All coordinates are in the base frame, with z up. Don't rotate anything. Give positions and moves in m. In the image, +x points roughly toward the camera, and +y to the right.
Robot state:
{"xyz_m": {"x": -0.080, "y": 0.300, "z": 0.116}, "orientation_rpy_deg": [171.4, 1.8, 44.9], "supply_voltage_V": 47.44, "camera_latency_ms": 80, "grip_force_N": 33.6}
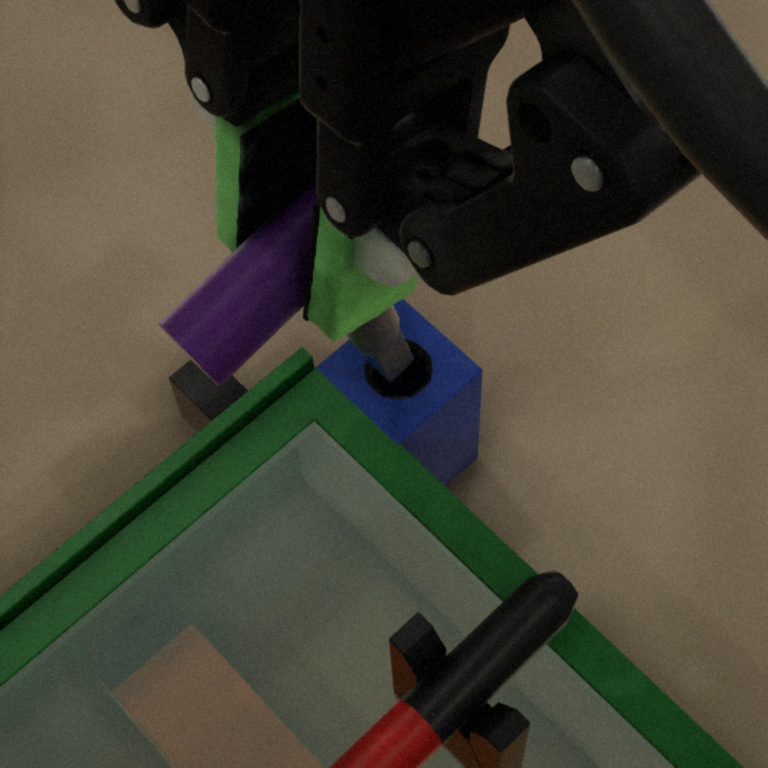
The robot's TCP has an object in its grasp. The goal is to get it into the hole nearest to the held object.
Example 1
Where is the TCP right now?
{"x": -0.080, "y": 0.300, "z": 0.116}

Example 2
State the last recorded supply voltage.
47.44 V

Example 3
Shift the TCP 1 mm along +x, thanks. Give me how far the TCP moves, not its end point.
{"x": 0.001, "y": 0.000, "z": 0.000}

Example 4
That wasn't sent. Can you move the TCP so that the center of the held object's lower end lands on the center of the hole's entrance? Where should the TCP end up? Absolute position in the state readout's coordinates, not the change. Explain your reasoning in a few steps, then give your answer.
Now at {"x": -0.080, "y": 0.300, "z": 0.116}
Move by {"x": -0.001, "y": 0.001, "z": -0.004}
x: -0.080 - 0.001 = -0.081
y: 0.300 + 0.001 = 0.301
z: 0.116 - 0.004 = 0.112
=> {"x": -0.081, "y": 0.301, "z": 0.112}
